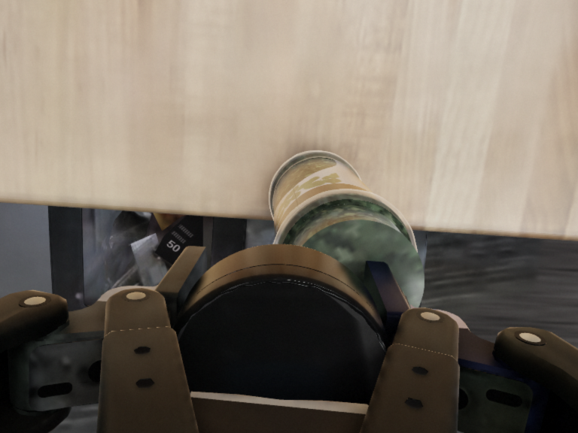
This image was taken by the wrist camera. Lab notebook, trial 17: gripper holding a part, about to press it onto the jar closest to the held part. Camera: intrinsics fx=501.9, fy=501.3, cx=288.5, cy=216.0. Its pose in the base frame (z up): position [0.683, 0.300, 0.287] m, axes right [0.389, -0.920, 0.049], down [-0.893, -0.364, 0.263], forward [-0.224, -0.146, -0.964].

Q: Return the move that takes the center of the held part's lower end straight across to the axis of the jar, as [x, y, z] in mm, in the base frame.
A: [11.2, -20.6, 0.0]

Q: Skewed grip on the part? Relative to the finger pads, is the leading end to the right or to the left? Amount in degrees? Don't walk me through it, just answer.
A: 0 degrees

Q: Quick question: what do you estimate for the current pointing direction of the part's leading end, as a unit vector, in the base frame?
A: [0.02, -0.05, -1.00]

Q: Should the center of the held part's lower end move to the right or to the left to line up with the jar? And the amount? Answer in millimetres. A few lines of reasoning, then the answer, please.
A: Leading end at (279, 339), jar at (355, 286)
Gap along the axis ≈ 26.5 mm
Pushed straight on, it lands at (276, 295)
Its miss has a component of 78.5 px to the left
Scale that way ≈ 3.38 px/mm
Offset = 78.5 / 3.38 = 23.2 mm
So: right, 23.2 mm

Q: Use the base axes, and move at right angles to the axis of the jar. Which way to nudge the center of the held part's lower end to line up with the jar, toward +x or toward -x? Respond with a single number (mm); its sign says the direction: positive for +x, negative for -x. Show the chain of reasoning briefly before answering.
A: Move to the right ≈ 23.2 mm, along [0.60, -0.80, 0.00]
Move further from the camera ≈ 3.4 mm, along [-0.80, -0.60, 0.00]
x: 23.2 × 0.6 + 3.4 × -0.8 = 11.2 mm
So: +11.2
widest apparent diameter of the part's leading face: 203 px
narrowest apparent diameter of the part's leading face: 182 px
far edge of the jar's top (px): (369, 347)
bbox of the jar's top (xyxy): [286, 219, 424, 348]
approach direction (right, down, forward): [-0.05, -0.26, 0.96]
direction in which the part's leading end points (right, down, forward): [0.01, -0.26, 0.96]
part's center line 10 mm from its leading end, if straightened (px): (281, 362)
